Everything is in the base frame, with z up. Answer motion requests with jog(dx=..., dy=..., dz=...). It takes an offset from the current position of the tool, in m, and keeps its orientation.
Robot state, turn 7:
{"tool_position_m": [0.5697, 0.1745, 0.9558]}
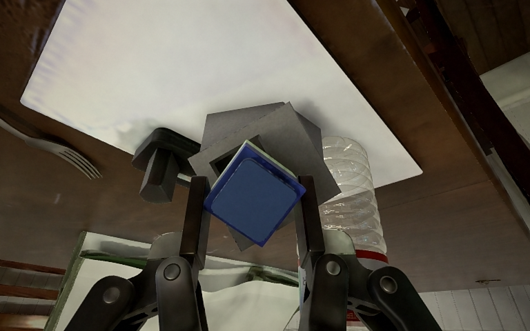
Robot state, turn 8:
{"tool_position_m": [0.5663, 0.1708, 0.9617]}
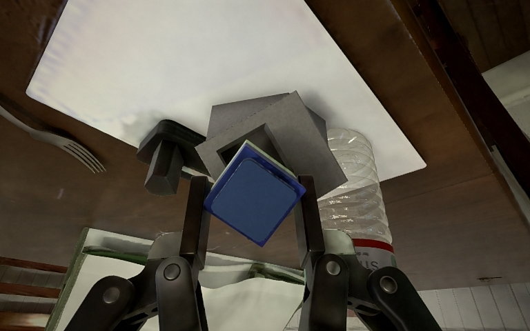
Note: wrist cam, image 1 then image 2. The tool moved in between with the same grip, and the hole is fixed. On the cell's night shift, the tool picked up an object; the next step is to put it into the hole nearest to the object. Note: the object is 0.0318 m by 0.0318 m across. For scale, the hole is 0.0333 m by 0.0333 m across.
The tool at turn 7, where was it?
[0.5697, 0.1745, 0.9558]
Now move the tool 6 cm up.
jog(dx=0.0000, dy=0.0000, dz=0.0600)
